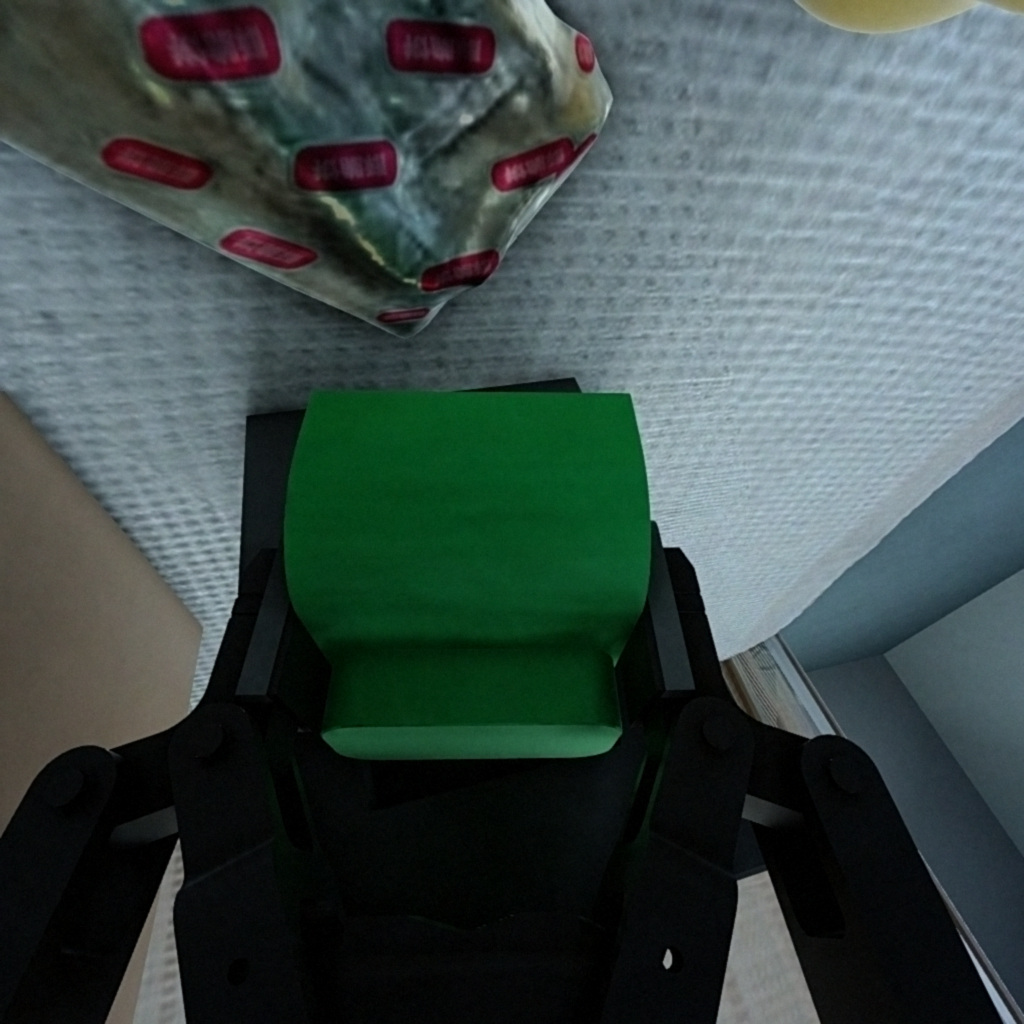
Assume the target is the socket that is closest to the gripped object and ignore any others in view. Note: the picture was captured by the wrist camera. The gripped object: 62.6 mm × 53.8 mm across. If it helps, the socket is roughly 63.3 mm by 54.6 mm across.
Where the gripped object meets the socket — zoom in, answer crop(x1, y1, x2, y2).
crop(180, 440, 710, 970)
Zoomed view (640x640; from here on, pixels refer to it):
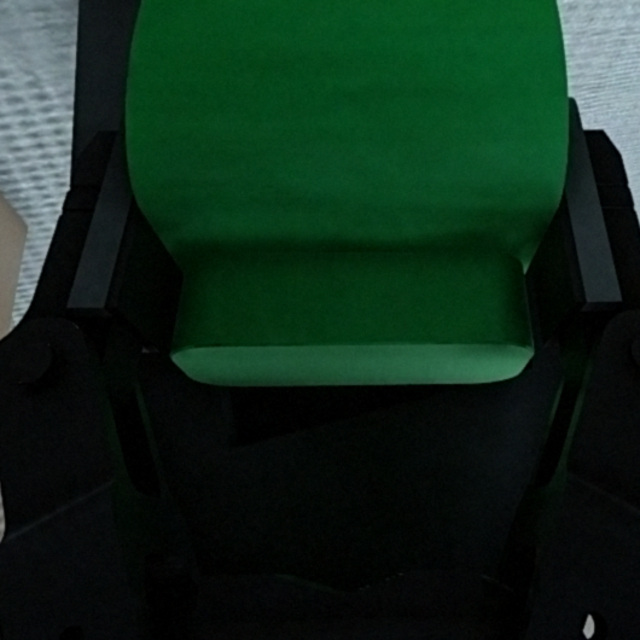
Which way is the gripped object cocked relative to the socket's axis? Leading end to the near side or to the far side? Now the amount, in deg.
Far side, 1°
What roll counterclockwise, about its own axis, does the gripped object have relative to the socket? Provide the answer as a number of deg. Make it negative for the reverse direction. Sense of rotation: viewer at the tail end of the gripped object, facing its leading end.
-13
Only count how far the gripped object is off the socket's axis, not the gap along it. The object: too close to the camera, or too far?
Too far
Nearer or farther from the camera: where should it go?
nearer
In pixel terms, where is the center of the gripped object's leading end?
[359, 251]
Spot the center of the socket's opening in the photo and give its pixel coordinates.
[358, 274]
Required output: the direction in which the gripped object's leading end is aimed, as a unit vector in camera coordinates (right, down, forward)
[-0.03, 0.59, 0.81]
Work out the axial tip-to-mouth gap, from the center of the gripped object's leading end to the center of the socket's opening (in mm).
5 mm
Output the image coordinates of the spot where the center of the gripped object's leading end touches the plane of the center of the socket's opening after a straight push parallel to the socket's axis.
[359, 260]
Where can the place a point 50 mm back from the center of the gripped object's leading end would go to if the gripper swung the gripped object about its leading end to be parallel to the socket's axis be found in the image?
[364, 120]
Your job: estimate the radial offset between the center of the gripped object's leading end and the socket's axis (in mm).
3 mm
